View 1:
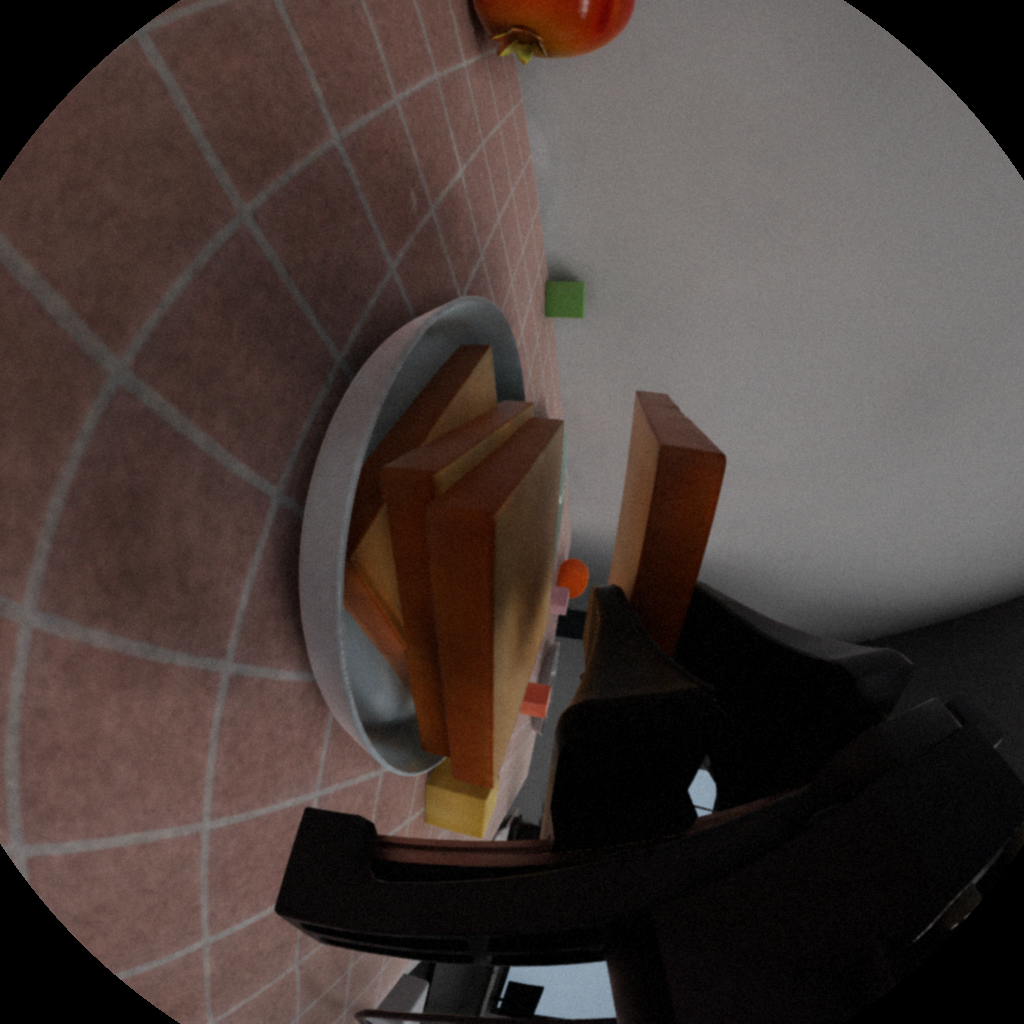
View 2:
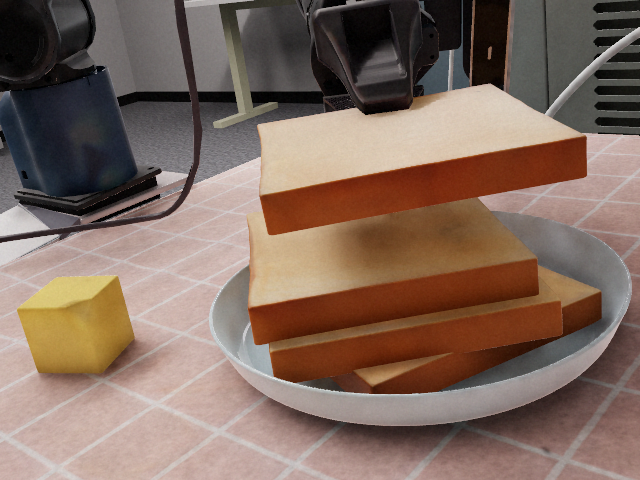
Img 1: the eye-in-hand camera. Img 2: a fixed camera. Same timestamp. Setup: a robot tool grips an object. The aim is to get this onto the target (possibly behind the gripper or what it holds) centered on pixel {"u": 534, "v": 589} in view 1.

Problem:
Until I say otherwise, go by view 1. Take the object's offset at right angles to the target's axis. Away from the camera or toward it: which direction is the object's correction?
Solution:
Toward the camera.
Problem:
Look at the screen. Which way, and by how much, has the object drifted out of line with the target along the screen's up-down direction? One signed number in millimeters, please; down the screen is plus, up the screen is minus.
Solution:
-17 mm
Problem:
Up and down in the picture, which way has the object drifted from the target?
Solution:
Up
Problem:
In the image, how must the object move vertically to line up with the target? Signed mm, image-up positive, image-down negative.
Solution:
-17 mm
